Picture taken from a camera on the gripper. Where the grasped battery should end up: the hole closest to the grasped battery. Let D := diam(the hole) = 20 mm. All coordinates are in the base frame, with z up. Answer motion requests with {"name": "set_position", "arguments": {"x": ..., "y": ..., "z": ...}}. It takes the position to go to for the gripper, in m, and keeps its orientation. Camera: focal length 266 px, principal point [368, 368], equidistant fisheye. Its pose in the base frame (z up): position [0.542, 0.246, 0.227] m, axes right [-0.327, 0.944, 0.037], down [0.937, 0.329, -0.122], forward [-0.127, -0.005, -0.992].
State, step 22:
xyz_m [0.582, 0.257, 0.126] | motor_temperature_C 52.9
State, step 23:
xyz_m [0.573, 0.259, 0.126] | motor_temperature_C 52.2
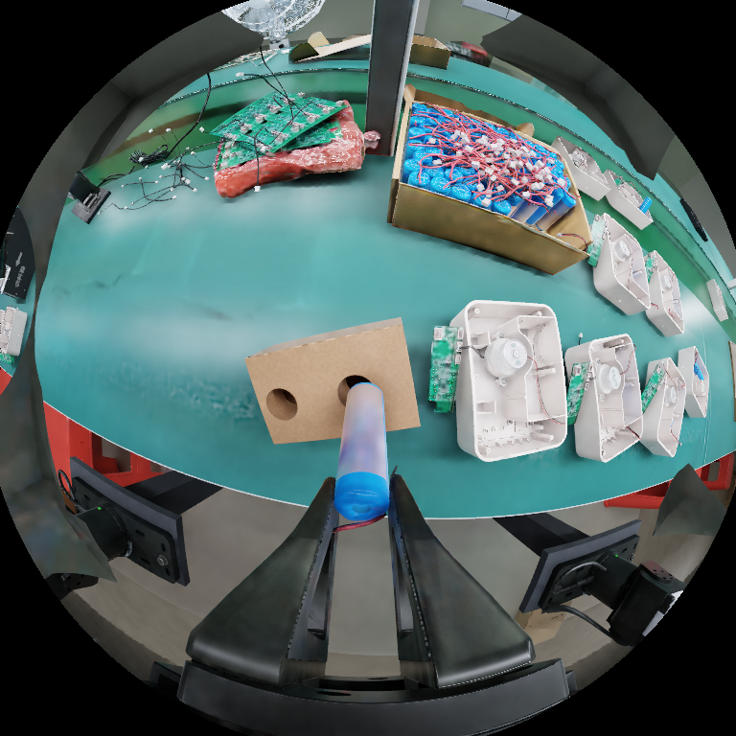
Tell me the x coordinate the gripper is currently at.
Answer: 0.573 m
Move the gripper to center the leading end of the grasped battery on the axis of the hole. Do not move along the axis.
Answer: {"name": "set_position", "arguments": {"x": 0.574, "y": 0.254, "z": 0.125}}
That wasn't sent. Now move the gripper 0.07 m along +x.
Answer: {"name": "set_position", "arguments": {"x": 0.643, "y": 0.259, "z": 0.126}}
